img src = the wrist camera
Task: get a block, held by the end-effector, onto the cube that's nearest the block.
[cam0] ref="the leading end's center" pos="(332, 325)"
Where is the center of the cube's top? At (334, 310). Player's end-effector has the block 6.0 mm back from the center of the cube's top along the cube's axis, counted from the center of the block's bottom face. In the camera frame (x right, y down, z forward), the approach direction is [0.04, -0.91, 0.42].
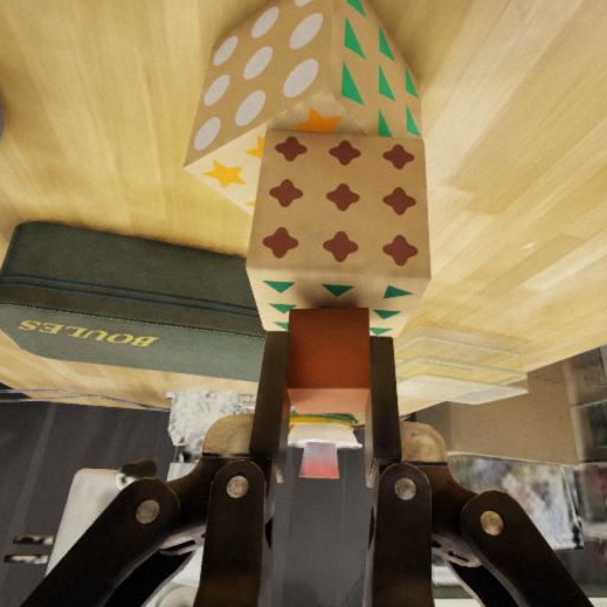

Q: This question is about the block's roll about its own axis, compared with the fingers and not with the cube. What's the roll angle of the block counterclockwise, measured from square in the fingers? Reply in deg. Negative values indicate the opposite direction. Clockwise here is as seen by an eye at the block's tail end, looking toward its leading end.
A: +6
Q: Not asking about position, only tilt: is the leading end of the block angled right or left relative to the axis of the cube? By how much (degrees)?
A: 1° left
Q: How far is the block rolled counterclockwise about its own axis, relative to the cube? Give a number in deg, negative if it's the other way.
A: +8
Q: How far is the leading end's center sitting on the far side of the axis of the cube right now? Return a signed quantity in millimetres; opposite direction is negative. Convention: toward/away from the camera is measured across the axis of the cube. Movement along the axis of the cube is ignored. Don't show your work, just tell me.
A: -1.4
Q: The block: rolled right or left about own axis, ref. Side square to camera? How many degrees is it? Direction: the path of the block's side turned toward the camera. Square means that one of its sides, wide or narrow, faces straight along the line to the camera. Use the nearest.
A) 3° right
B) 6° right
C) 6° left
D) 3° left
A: C
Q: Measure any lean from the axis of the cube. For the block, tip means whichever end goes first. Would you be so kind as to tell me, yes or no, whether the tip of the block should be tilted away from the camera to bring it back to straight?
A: No
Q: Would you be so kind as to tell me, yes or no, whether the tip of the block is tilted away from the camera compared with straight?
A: Yes
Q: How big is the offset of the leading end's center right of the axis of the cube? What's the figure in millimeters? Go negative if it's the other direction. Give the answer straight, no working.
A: -0.4
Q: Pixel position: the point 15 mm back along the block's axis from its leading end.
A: (331, 369)
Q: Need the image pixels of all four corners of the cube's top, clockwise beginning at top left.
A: (244, 269), (432, 282), (398, 339), (263, 331)
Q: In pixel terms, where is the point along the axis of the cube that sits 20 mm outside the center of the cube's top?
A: (331, 368)
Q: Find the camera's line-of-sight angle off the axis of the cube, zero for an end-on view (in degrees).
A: 68
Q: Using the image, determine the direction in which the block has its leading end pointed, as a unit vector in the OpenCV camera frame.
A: [0.02, -0.86, 0.51]
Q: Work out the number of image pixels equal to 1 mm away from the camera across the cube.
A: 1.1
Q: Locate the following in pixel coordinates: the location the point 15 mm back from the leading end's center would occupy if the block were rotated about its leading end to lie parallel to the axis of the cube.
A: (330, 370)
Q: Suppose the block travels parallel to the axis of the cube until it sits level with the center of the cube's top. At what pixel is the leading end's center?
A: (333, 309)
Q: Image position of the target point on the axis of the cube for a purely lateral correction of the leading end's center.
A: (333, 327)
